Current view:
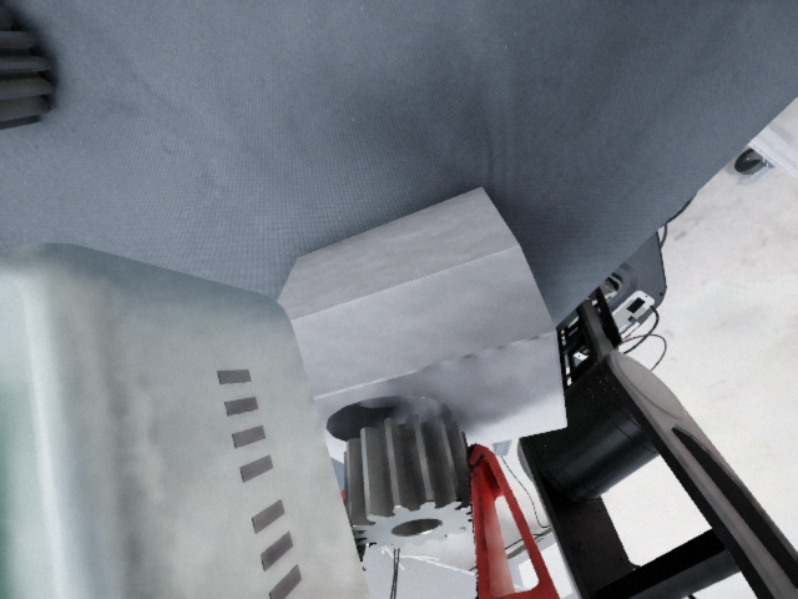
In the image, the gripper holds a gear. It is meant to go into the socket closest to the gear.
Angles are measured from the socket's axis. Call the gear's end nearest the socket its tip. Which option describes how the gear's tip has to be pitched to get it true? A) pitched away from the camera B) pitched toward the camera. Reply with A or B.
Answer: B
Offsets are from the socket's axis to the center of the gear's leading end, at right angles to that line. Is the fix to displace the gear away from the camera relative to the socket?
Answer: No
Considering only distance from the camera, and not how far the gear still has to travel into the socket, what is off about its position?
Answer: It is too far from the camera
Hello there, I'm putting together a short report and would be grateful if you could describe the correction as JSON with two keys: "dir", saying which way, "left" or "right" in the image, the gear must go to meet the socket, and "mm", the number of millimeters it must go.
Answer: {"dir": "left", "mm": 4.5}
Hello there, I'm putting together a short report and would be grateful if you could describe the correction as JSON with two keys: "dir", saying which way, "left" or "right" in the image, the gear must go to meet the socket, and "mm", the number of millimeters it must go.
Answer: {"dir": "left", "mm": 4.5}
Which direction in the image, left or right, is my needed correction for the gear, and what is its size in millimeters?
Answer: Left, 4.5 mm
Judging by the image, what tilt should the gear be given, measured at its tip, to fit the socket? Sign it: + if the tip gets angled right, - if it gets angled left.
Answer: 2.5°
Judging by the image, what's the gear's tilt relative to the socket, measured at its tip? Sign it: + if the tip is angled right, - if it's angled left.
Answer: -2.5°
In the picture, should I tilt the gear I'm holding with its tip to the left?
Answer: No
